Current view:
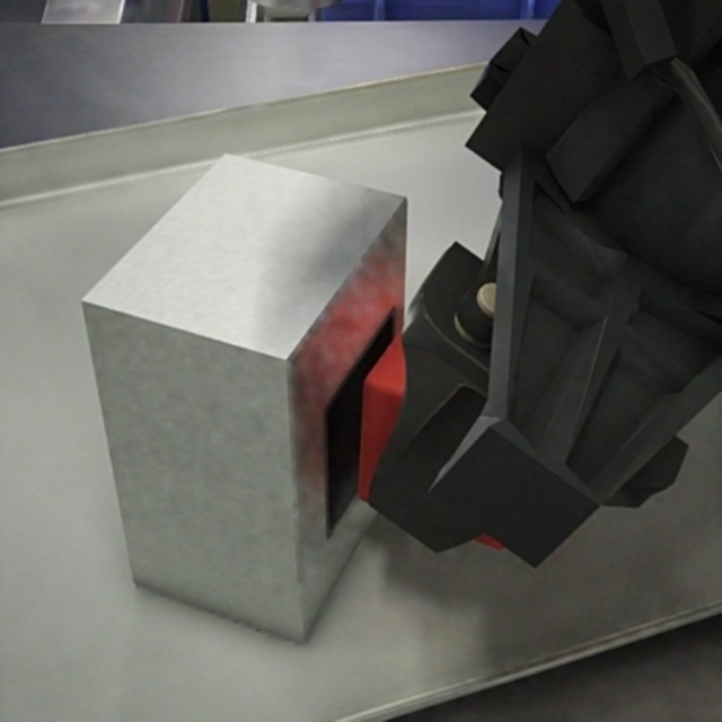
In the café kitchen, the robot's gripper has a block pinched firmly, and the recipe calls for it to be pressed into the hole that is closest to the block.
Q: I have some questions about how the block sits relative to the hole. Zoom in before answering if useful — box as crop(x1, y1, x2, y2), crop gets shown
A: crop(250, 180, 680, 610)
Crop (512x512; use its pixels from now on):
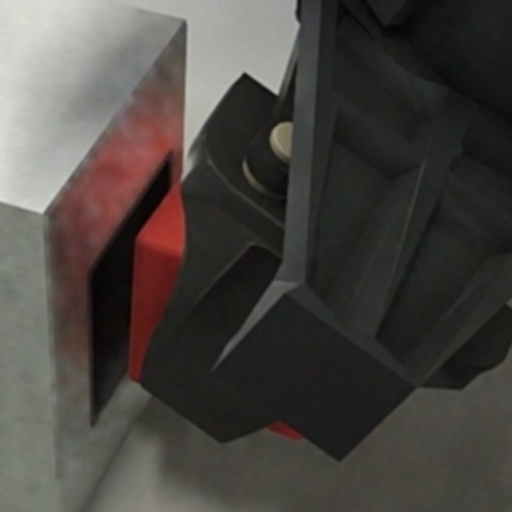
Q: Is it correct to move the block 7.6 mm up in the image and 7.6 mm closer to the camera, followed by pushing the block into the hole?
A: Not yet. That move goes the wrong way. Twist the block 2.3° counterclockwise, as seen from its tail end. Move the block 7.6 mm down in the image and 7.6 mm closer to the camera. Then push it straight in.
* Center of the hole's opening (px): [131, 288]
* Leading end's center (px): [166, 258]
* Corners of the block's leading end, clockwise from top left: [207, 134], [195, 275], [125, 382], [132, 237]
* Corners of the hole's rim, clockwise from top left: [169, 157], [166, 299], [94, 419], [90, 275]
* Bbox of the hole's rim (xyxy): [90, 157, 169, 419]
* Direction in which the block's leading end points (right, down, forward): [-0.91, -0.29, 0.30]
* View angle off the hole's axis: 73.3°
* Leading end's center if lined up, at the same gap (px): [145, 292]
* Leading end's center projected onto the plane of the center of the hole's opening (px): [153, 254]
